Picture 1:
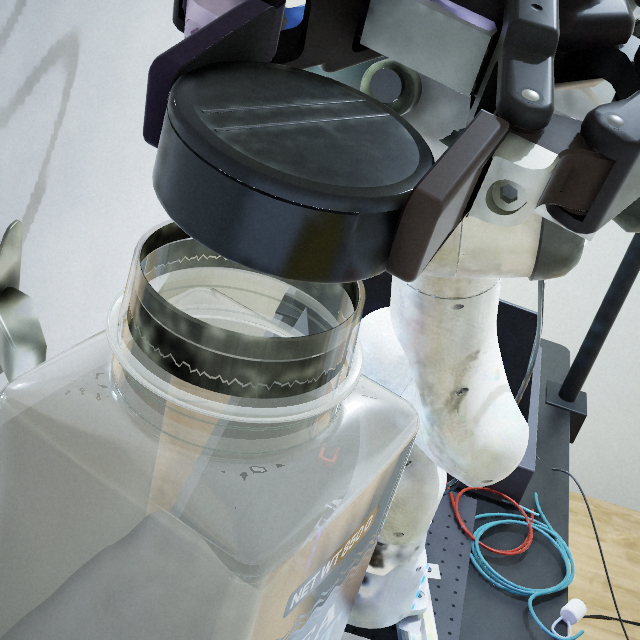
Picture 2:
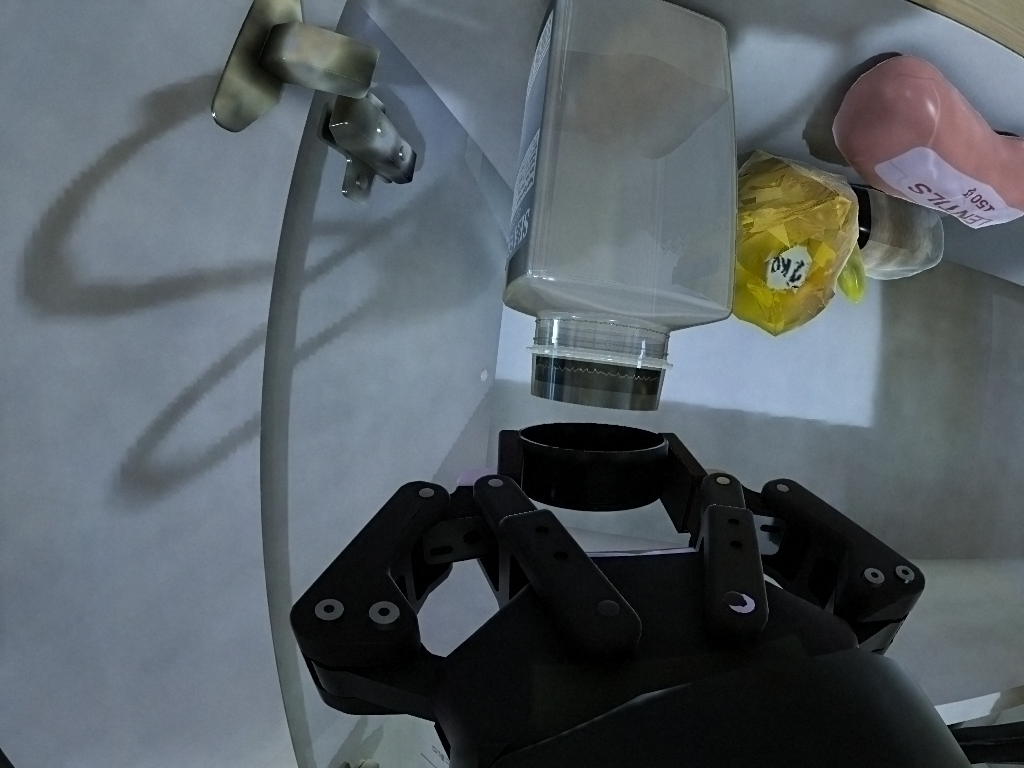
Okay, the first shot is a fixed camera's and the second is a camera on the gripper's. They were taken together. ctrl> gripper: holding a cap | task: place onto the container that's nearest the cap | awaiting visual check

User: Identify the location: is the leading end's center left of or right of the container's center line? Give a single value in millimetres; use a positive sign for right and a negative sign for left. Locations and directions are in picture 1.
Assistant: 3.0
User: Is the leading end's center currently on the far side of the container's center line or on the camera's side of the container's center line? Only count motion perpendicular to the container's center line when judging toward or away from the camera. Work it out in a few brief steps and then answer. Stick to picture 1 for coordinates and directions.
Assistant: Picture 1: leading end at [281, 204], container at [251, 271]
Picture 2: leading end at [592, 435], container at [594, 401]
Let g be the gap along the axis, d the offset away from picture 1's camera, and s the offset to the right in picture 1
s ≈ 3.0 mm
In picture 1 it looks 14.9 mm out along the axis: 0.86 g + 0.51 d = 14.9
In picture 2 it looks 12.1 mm out along the axis: 1.0 g + 0.08 d + 0.02 s = 12.1
Solving: g = 11.2 mm, d = 10.3 mm
=> Far side
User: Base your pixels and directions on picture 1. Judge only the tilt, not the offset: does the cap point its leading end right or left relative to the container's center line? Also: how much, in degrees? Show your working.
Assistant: Leading end at [281, 204]
10 mm back along its center line: [294, 163]
If it were straight, that would be at [291, 161]
The difference has a component of 3.3 px right
At about 4.93 px/mm, that's 3.3 / 4.93 = 0.7 mm
Its rear end leans asin(0.7 / 10) = 4° that way, so its leading end points left
=> 4° left
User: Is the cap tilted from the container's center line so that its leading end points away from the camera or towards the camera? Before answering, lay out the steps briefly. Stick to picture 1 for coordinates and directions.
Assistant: Leading end at [281, 204]
10 mm back along its center line: [294, 163]
If it were straight, that would be at [291, 161]
The difference has a component of 1.0 px towards the camera
At about 2.03 px/mm, that's 1.0 / 2.03 = 0.5 mm
Its rear end leans asin(0.5 / 10) = 3° that way, so its leading end points away from the camera
=> Away
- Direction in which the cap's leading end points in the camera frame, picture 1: [-0.29, 0.77, 0.57]
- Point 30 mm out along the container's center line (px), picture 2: [583, 477]
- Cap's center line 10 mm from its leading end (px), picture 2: [590, 462]
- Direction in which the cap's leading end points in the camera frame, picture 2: [0.03, -1.00, -0.08]
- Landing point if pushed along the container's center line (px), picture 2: [596, 403]
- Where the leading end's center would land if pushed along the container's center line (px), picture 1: [271, 250]
